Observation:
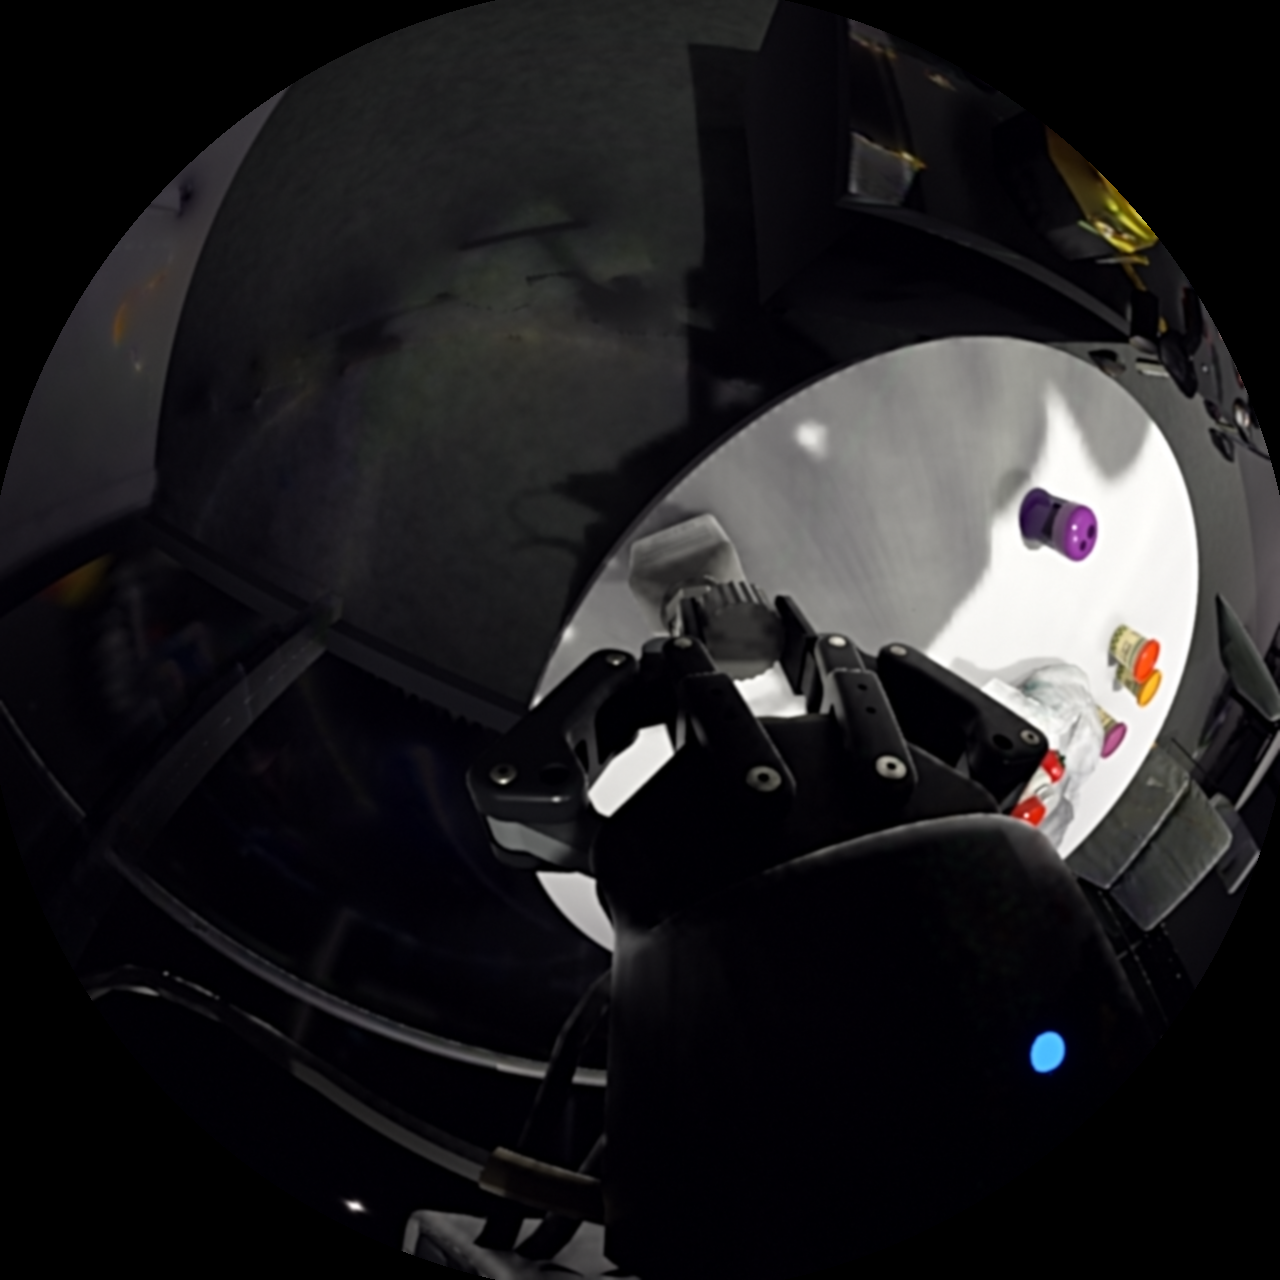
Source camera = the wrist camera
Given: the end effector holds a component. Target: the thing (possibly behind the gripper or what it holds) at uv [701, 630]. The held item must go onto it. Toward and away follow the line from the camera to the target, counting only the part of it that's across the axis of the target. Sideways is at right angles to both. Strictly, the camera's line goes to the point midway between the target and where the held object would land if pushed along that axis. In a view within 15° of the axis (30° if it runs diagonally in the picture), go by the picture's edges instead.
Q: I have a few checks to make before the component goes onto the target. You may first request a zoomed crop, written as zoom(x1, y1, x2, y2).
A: zoom(660, 490, 900, 730)
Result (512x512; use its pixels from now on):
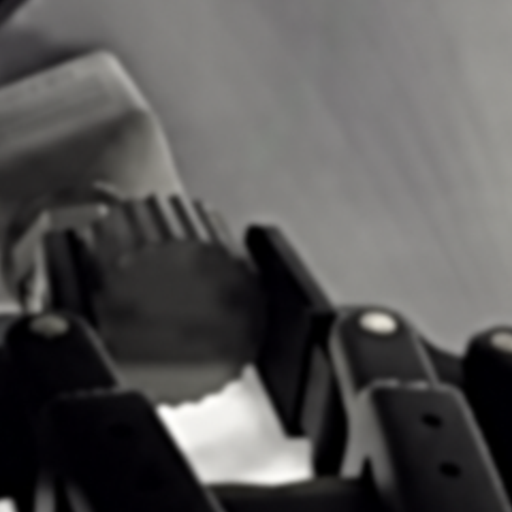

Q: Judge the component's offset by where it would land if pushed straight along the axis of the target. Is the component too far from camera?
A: No

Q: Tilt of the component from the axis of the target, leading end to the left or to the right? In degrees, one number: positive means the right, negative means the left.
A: 0

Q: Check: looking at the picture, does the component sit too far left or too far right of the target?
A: Too far right

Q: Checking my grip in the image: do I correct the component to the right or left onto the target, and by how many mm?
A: Left, 13.3 mm
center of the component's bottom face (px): (156, 278)
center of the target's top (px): (87, 300)
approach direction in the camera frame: [0.01, -0.46, 0.89]
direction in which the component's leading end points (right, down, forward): [0.01, -0.47, 0.88]

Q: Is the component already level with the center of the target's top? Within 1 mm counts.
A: no
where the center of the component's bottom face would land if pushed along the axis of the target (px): (147, 258)
